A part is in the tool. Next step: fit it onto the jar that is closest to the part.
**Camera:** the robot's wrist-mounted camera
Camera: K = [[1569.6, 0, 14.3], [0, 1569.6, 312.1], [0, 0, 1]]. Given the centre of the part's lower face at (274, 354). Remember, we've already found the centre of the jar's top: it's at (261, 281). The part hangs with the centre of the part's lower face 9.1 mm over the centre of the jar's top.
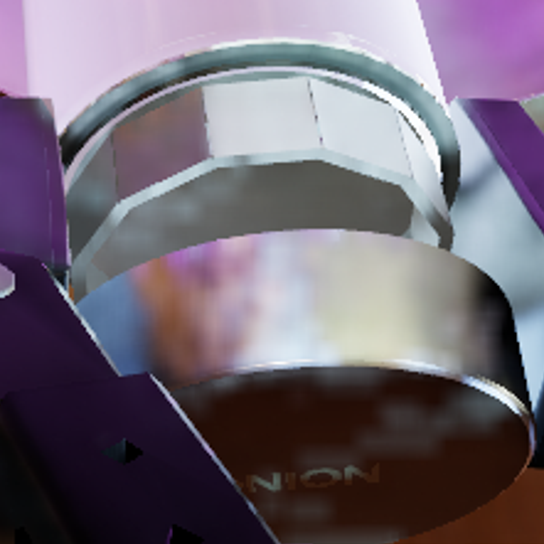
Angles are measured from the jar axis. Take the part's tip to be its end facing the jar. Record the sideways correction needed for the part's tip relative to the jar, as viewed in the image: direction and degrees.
Left, 3°

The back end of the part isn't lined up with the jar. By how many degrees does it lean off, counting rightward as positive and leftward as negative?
-3°

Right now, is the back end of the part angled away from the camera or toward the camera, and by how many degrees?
Away from the camera, 7 degrees

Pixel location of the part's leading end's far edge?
(292, 449)

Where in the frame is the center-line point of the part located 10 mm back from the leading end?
(286, 450)

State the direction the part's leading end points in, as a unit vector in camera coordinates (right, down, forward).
[-0.02, -0.86, 0.50]

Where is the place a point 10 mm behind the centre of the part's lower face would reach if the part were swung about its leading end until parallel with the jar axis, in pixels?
(289, 443)

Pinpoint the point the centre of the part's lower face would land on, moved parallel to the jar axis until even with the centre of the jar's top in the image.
(261, 279)
